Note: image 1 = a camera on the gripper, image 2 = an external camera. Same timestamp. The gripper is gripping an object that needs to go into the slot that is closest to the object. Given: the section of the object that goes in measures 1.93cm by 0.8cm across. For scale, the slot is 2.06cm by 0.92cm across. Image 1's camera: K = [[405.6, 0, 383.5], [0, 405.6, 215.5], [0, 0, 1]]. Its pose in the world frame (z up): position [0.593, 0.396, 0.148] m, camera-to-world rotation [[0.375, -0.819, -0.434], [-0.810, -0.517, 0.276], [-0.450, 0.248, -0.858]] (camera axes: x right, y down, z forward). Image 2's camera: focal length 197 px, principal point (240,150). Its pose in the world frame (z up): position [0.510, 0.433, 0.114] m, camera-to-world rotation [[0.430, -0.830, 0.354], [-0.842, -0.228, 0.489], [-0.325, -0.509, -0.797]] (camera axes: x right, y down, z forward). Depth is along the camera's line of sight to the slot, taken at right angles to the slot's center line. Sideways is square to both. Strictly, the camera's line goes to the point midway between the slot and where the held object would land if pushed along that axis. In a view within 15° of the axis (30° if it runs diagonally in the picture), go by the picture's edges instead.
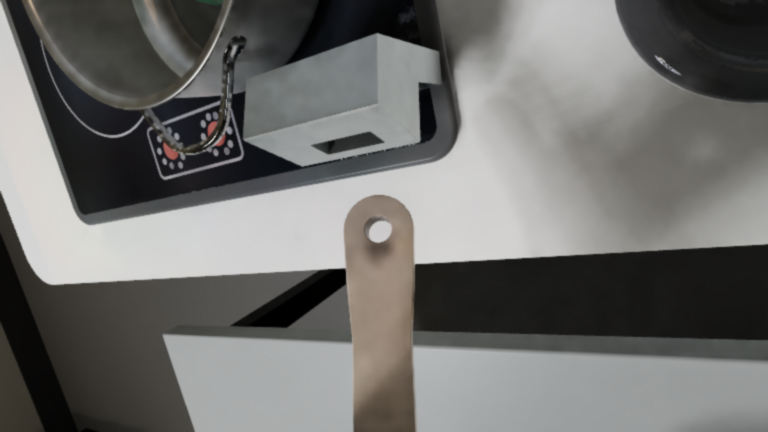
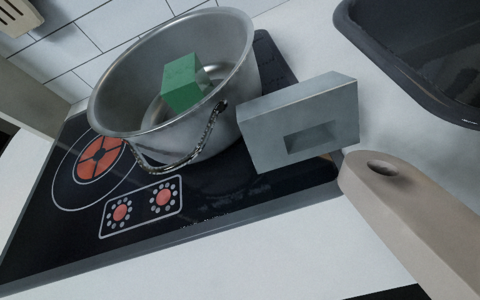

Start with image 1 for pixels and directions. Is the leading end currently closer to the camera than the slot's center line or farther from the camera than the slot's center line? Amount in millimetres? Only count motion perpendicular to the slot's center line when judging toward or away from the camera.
closer, 2.3 mm
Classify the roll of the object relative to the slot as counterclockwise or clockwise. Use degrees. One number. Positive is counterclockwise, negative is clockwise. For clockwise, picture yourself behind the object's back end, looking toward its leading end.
-21
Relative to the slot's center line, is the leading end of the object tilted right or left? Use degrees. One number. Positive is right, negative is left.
-1
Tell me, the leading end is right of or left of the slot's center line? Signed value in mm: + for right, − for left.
9.1
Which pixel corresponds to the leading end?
(379,198)
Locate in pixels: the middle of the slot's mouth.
(347,143)
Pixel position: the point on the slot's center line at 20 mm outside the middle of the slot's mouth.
(347,209)
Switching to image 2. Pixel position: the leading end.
(358,159)
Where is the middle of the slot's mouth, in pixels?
(310,138)
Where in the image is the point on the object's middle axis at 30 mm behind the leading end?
(445,245)
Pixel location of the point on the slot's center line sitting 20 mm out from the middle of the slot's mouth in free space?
(333,167)
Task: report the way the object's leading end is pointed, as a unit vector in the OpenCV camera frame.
[-0.06, -0.51, 0.86]
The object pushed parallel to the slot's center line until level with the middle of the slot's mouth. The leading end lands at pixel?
(333,136)
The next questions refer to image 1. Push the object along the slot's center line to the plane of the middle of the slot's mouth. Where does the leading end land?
(378,141)
